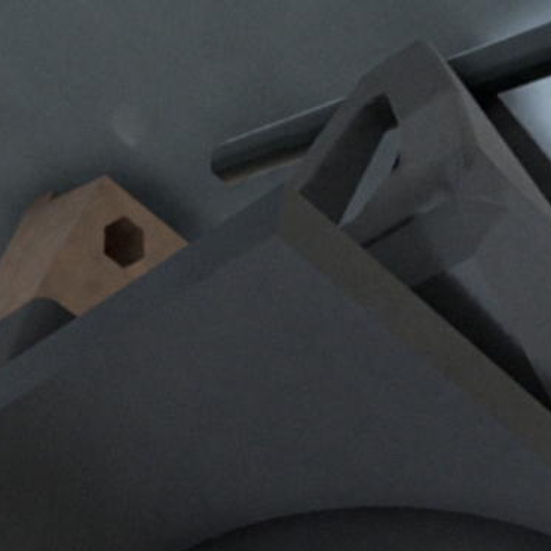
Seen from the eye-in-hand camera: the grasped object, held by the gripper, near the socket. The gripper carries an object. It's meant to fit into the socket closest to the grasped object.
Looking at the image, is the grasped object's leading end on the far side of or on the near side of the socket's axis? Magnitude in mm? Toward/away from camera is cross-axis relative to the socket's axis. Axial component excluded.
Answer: 3.2 mm to the far side
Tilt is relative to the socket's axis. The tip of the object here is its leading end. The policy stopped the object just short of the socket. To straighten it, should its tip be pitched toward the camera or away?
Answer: Its tip should be pitched toward the camera.
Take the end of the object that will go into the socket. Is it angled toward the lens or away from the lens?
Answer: Away from the lens
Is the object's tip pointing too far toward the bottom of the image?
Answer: No
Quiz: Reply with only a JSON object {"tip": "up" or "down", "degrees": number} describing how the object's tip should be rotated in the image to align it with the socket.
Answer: {"tip": "down", "degrees": 3}
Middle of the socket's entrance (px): [124, 242]
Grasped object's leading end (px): [225, 163]
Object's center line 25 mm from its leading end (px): [307, 134]
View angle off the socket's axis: 37°
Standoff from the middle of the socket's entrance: 33.7 mm
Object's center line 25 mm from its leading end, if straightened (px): [311, 126]
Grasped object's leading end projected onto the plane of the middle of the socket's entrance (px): [124, 208]
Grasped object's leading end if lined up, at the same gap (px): [227, 200]
